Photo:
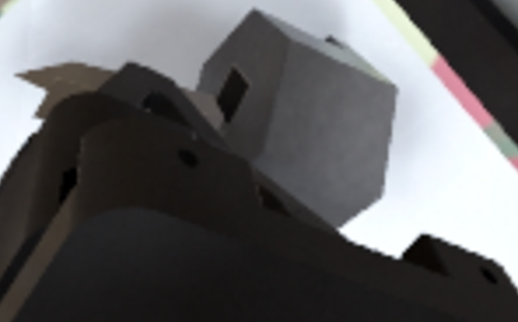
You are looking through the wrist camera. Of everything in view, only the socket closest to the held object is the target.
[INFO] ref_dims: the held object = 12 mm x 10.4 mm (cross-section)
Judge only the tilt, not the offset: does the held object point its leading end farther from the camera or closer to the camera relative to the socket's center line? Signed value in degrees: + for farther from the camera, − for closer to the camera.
13.3

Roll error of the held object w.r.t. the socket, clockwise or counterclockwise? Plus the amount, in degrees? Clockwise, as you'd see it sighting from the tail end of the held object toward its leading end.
Hard to tell from this view: probably between 25.0° clockwise and 13.0° counterclockwise. A closer look or another angle would help.

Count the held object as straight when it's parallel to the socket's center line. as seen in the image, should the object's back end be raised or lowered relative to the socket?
it should be raised.

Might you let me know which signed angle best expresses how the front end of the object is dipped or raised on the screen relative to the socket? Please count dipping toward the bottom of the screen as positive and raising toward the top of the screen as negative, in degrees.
-6.6°

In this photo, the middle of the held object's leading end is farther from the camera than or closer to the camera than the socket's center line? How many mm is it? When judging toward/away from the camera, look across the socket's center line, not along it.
Can't tell exactly from this view: somewhere between 4.0 mm closer and 7.0 mm farther. A closer look or another angle would help.

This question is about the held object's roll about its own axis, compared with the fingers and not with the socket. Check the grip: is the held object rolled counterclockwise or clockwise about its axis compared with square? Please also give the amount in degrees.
Can't tell exactly from this view: probably between 24.0° clockwise and 14.0° counterclockwise. A closer look or another angle would help.
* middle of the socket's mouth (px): (227, 100)
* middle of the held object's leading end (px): (208, 122)
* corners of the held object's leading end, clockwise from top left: (212, 94), (225, 118), (204, 150), (191, 125)
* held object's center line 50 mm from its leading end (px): (47, 88)
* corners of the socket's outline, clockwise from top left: (233, 65), (249, 85), (221, 139), (207, 115)
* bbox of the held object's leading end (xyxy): [191, 94, 225, 150]
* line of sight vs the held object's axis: 53.3°
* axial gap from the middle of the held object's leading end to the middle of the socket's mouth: 2.5 mm
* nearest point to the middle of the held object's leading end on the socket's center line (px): (220, 97)
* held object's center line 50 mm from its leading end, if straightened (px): (45, 59)
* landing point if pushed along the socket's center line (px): (215, 124)
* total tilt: 14.8°
